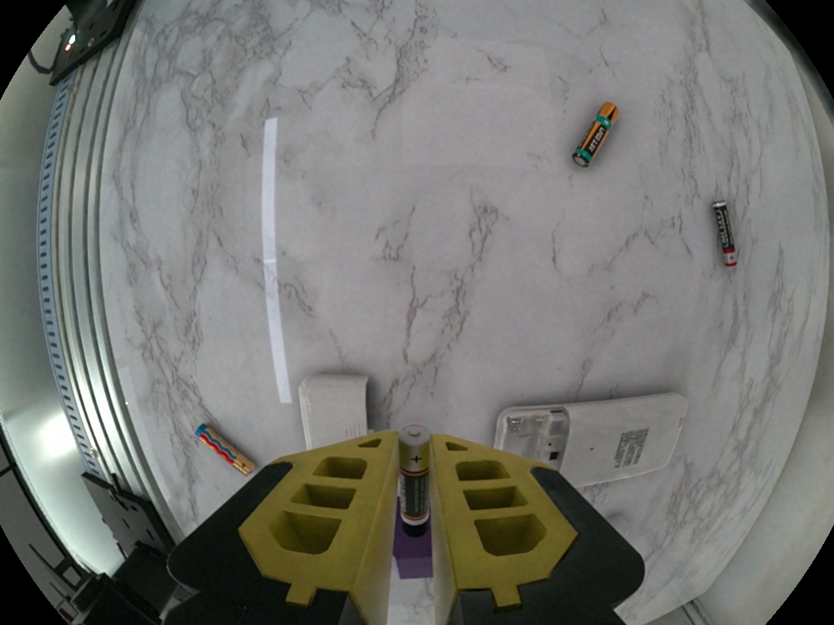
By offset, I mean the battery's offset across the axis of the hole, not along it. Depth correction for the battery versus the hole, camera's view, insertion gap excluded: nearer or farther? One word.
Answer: farther
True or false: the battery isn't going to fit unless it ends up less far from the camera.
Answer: False
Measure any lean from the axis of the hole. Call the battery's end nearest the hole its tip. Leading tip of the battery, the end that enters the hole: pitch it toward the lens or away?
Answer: Away
